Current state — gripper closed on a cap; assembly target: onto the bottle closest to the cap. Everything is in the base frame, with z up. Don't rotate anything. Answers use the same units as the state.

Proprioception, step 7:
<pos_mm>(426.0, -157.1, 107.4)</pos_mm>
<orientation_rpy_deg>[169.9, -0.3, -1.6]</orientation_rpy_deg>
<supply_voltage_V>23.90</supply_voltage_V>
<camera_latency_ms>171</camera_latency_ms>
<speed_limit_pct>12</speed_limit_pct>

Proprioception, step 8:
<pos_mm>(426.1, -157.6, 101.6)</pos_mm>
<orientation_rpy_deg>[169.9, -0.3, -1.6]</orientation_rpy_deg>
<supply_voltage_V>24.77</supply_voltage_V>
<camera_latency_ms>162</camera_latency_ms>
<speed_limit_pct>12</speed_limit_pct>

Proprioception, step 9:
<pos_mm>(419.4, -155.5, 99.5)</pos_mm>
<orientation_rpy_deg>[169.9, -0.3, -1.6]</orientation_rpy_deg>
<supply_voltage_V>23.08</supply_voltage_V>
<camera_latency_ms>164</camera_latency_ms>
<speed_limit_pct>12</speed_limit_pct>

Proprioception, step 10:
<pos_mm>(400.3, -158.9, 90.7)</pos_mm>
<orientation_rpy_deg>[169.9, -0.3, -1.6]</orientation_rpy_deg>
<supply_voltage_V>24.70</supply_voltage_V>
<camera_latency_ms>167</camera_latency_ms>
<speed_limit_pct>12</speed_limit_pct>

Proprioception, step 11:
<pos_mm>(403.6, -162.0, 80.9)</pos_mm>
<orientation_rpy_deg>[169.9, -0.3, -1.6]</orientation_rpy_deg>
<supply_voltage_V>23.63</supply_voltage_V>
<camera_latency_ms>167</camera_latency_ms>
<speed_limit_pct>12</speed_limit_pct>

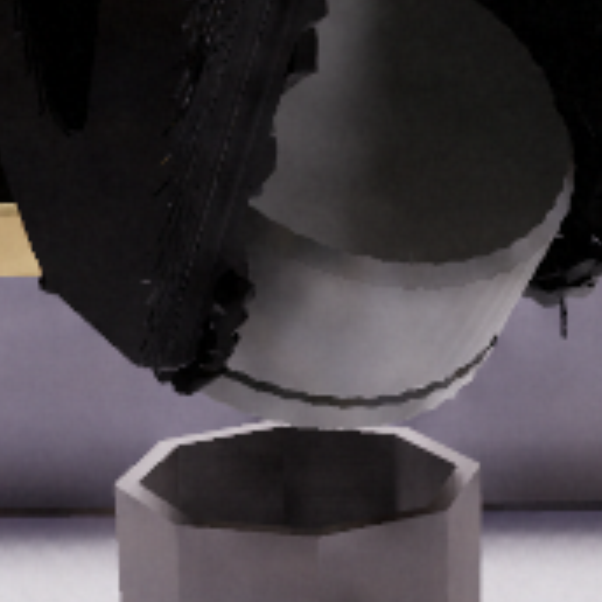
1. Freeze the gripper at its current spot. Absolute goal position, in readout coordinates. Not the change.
(403.6, -162.0, 80.9)
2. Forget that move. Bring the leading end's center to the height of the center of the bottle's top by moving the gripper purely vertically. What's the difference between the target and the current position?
(0.0, 0.0, -15.5)
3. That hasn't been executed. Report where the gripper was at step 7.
(426.0, -157.1, 107.4)
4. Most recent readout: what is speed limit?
12%
